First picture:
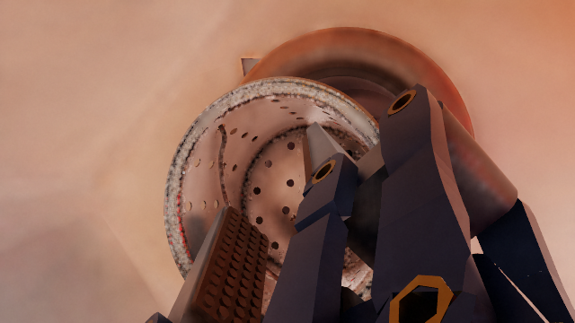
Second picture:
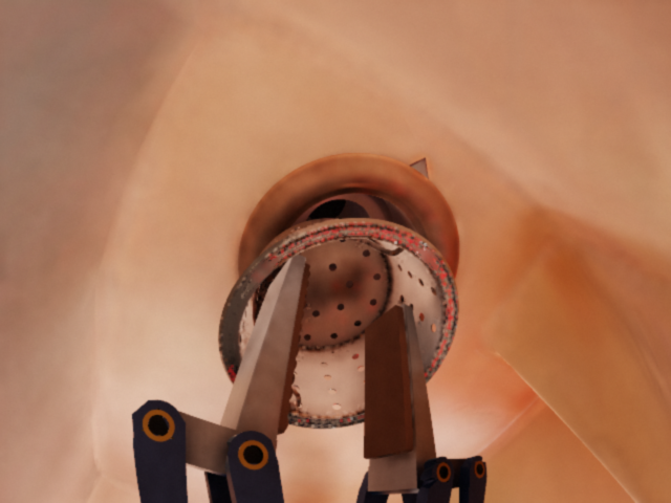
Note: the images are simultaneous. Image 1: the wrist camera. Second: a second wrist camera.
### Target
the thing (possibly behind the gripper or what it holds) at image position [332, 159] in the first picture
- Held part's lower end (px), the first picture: (311, 200)
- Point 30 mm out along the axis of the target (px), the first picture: (315, 163)
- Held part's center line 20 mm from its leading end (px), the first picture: (294, 202)
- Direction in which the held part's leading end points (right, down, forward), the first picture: [0.35, 0.06, 0.94]
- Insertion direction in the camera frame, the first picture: [0.32, -0.05, 0.95]
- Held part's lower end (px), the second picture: (323, 290)
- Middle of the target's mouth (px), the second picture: (356, 274)
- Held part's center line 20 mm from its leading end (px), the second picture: (334, 312)
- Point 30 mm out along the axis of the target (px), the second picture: (370, 306)
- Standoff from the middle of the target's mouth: 1.52 cm
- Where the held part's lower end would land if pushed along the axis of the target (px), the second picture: (321, 275)
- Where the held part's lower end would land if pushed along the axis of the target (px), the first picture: (320, 195)
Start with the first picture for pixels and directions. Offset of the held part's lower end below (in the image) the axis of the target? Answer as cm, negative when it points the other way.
1.63
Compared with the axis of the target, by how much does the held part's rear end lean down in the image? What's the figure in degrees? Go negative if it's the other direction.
-6.8
